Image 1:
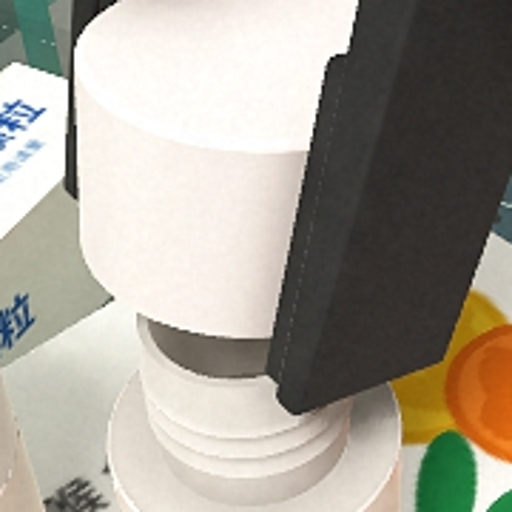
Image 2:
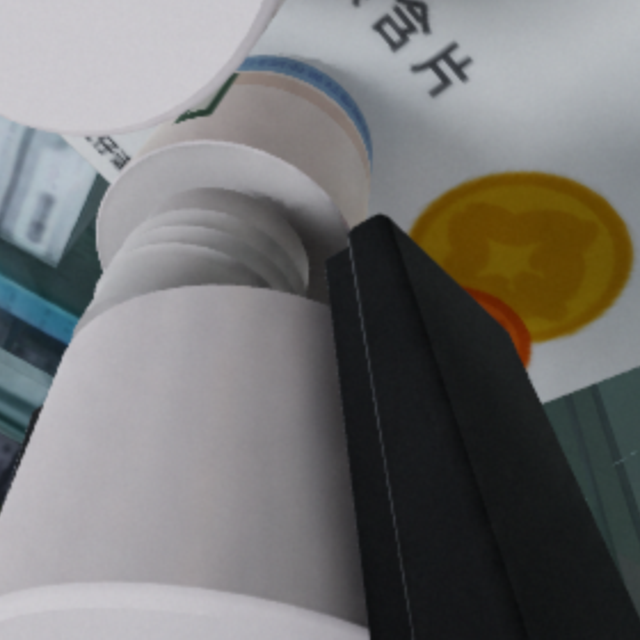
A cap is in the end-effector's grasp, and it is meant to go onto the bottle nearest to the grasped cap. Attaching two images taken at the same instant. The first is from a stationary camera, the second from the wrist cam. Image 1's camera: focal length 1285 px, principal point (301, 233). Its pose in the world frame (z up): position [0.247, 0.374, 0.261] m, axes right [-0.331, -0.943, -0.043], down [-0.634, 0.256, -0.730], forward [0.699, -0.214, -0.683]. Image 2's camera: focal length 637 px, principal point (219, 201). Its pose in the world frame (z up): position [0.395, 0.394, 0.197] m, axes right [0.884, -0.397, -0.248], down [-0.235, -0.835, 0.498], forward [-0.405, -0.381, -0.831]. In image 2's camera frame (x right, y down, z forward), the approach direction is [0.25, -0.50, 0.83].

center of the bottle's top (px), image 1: (240, 307)
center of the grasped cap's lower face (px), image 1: (241, 235)
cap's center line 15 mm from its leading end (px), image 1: (246, 135)
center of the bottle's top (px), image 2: (172, 380)
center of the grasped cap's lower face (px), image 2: (239, 415)
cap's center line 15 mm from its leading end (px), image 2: (223, 558)
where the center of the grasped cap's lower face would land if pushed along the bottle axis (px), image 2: (246, 390)
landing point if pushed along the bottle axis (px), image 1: (243, 256)
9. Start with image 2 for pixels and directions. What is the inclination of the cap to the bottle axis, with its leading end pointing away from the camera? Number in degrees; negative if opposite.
-4
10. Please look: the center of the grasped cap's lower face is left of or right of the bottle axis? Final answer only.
right
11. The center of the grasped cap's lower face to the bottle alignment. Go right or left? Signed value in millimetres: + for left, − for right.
8.5
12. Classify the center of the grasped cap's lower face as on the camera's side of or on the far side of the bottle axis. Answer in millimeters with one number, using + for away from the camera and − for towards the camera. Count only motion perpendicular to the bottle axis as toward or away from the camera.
-2.9
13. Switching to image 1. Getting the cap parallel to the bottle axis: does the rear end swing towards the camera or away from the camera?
towards
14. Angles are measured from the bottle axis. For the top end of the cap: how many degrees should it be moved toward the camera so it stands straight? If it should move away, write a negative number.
+6°
